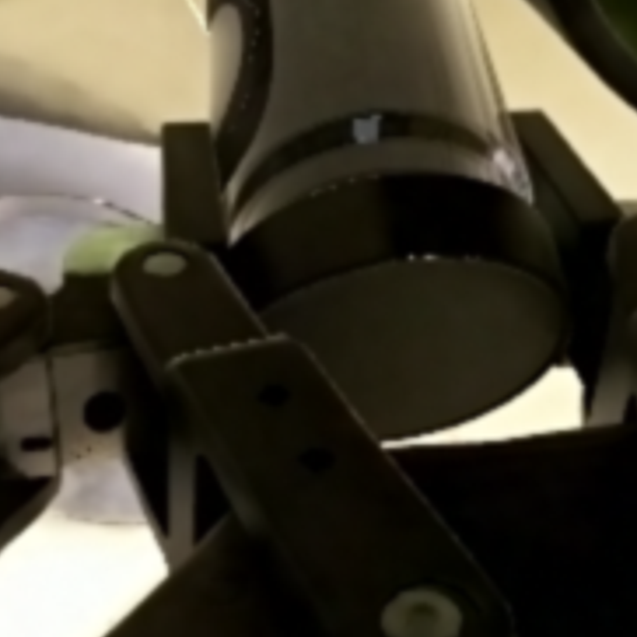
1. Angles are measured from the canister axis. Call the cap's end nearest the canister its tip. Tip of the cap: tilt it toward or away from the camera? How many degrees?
Away, 5°
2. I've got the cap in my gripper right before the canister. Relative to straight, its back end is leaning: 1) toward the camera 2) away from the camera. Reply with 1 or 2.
2
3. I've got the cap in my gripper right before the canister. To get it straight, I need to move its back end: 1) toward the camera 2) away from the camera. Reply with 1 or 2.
1
